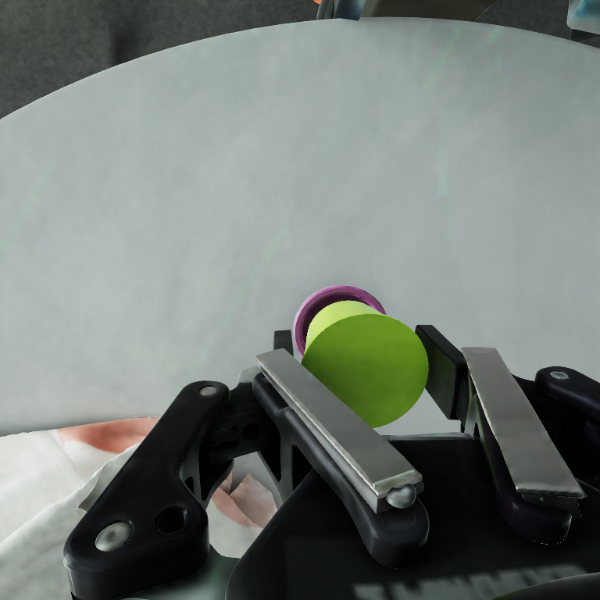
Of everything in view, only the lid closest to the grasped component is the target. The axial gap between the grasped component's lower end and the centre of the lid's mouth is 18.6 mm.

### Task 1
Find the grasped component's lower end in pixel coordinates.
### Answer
(346, 336)

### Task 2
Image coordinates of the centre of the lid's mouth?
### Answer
(341, 331)

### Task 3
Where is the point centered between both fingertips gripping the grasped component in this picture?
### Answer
(350, 346)

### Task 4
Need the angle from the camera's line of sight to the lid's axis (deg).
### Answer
16 degrees

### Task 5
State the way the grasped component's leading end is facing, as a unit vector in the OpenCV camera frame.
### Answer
[-0.07, -0.19, 0.98]

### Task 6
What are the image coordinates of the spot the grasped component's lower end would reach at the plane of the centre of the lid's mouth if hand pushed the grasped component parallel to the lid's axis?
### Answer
(339, 328)

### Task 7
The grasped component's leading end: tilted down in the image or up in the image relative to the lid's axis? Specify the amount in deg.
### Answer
Up, 3 degrees

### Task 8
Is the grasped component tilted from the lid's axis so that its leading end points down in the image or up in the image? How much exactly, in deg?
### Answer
Up, 3 degrees
